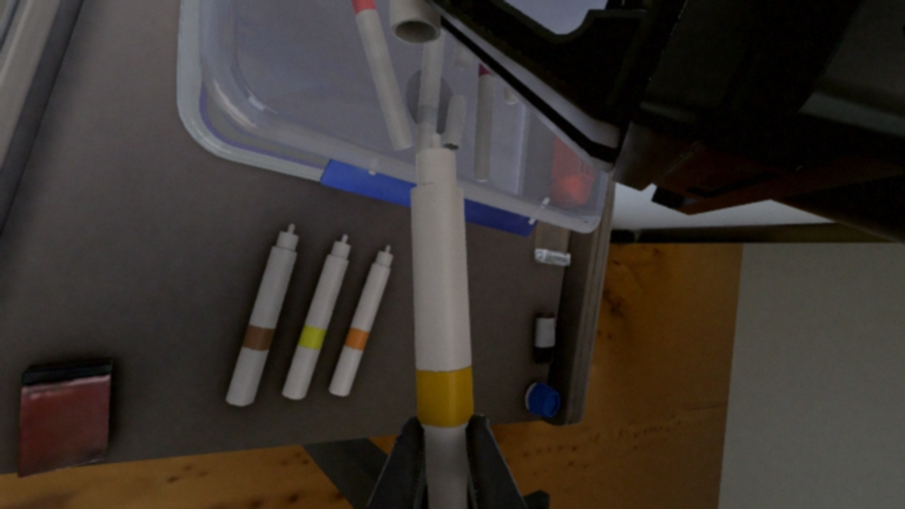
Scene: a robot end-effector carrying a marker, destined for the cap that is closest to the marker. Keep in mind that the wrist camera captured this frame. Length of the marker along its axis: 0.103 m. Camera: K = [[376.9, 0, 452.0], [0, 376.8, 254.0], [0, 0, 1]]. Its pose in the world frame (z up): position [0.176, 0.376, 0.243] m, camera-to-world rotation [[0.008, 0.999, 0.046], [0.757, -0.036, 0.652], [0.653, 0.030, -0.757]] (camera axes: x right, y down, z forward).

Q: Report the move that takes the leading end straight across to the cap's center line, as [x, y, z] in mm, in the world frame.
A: [0.0, -1.1, -6.7]
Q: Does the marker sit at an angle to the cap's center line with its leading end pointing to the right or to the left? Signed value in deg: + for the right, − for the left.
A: -1
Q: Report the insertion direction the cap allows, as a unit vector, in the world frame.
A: [-1.00, 0.00, 0.00]
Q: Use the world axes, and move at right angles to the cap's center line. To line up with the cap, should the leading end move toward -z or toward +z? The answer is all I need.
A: -z
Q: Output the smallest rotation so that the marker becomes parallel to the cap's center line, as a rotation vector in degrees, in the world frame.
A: [0, 9, 5]
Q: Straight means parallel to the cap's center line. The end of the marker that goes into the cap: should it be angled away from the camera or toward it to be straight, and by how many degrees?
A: Toward the camera, 10°
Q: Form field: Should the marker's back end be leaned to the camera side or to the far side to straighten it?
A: The back end should be leaned 10° to the far side.
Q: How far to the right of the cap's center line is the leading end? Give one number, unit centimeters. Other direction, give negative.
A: 0.49
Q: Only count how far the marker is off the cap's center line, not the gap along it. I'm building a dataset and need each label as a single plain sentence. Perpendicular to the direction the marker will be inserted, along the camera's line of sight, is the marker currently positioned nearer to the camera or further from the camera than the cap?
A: It is positioned nearer to the camera.
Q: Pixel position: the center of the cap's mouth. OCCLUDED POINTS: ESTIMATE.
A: [415, 32]
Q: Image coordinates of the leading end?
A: [434, 133]
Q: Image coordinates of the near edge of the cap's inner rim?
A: [415, 20]
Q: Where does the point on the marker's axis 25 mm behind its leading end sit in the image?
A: [438, 225]
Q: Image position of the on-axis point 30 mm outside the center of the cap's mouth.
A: [416, 143]
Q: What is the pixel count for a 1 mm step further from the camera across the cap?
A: 2.0
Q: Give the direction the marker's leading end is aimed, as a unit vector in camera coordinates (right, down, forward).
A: [-0.04, -0.99, 0.12]
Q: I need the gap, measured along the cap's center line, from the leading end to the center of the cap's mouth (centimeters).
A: 2.83
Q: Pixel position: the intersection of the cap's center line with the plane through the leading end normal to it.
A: [416, 137]
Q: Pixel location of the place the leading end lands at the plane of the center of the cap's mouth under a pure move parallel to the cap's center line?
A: [433, 23]
